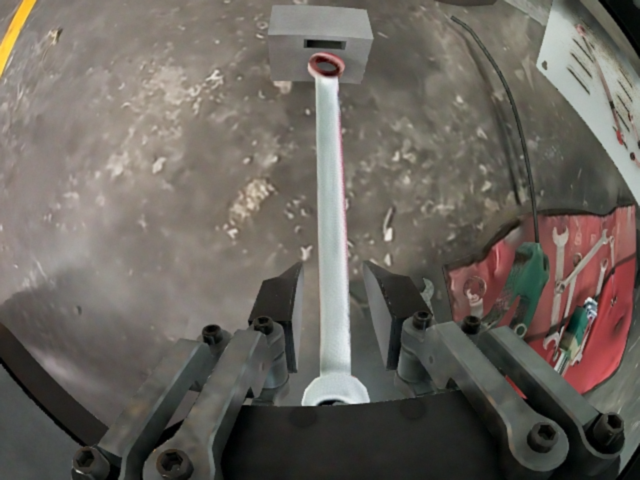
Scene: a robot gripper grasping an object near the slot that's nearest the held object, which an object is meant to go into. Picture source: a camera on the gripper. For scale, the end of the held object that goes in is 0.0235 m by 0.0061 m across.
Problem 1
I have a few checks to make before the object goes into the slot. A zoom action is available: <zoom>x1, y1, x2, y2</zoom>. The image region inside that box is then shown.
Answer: <zoom>270, 20, 400, 150</zoom>
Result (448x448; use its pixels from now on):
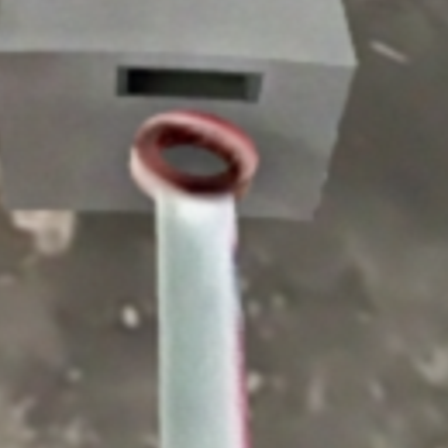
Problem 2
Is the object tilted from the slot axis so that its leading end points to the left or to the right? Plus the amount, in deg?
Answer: 0°
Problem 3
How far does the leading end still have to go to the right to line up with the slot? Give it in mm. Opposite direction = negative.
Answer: 0.0
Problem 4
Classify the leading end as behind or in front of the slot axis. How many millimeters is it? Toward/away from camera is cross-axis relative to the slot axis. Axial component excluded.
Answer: 5.8 mm behind
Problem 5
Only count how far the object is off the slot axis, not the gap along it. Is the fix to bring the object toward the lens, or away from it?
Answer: Toward the lens, 5.8 mm.
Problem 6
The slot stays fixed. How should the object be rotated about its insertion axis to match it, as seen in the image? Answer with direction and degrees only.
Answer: counterclockwise 5 degrees
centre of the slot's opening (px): (189, 83)
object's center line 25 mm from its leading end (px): (196, 206)
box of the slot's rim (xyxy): [126, 68, 252, 99]
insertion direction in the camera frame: [-0.02, -0.97, 0.25]
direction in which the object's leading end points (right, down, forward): [-0.02, -0.97, 0.25]
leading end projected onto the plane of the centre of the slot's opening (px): (190, 105)
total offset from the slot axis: 5.8 mm
